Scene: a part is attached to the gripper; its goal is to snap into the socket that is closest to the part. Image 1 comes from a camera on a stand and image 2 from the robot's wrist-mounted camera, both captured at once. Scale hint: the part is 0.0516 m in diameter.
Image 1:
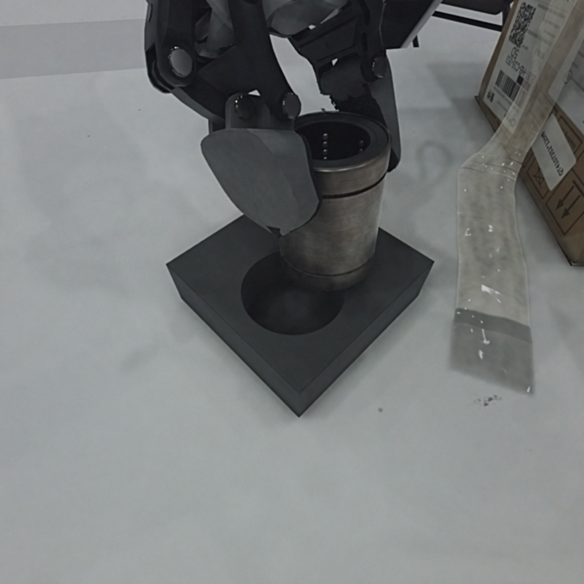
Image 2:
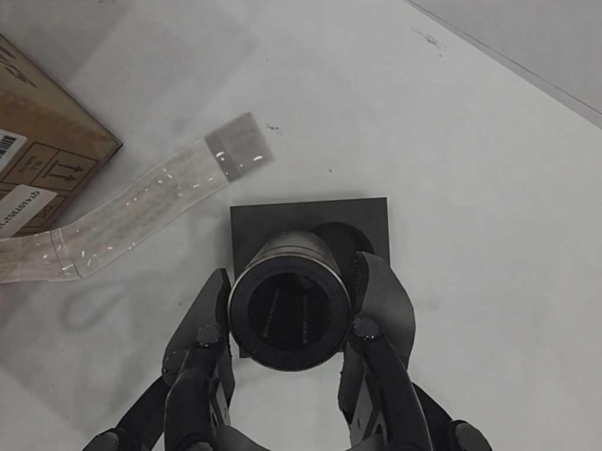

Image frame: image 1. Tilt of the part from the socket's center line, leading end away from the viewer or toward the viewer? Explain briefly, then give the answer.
If it were straight, the part would be seen about 41° from end-on
It's seen about 46° from end-on
Its tail end leans 46 - 41 = 5° away from the viewer, so its leading end points toward the viewer
=> Toward

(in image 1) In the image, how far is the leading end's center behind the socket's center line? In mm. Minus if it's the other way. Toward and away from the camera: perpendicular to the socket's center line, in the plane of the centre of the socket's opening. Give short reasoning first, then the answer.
Image 1: leading end at (326, 257), socket at (293, 288)
Image 2: leading end at (296, 265), socket at (334, 261)
Let g be the gap along the axis, d the offset away from image 1's camera, and s the offset to the right in image 1
s ≈ 17.6 mm
In image 1 it looks 17.9 mm out along the axis: 0.59 g + 0.81 d - 0.06 s = 17.9
In image 2 it looks -22.3 mm across the axis (right is positive): -1.0 d - 0.08 s = -22.3
Solving: g = 3.4 mm, d = 20.9 mm
=> 20.9

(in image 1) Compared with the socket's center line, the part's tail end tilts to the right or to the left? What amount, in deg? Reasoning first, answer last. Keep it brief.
Leading end at (326, 257)
50 mm back along its center line: (328, 178)
If it were straight, that would be at (334, 184)
The difference has a component of 6.1 px to the left
At about 2.19 px/mm, that's 6.1 / 2.19 = 2.8 mm
Its tail end leans asin(2.8 / 50) = 3° that way, so its leading end points to the right
=> Left, 3 deg

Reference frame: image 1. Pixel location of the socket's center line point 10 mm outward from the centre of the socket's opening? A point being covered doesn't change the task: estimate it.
(292, 277)

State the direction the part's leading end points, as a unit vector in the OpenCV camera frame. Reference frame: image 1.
[0.06, 0.65, 0.76]

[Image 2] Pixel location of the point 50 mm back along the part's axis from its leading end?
(292, 294)

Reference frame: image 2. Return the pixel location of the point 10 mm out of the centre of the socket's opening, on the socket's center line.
(337, 264)

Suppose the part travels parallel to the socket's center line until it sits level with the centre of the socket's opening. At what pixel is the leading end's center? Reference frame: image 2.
(296, 264)

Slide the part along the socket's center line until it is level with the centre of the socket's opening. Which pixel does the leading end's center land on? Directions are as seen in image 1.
(326, 261)
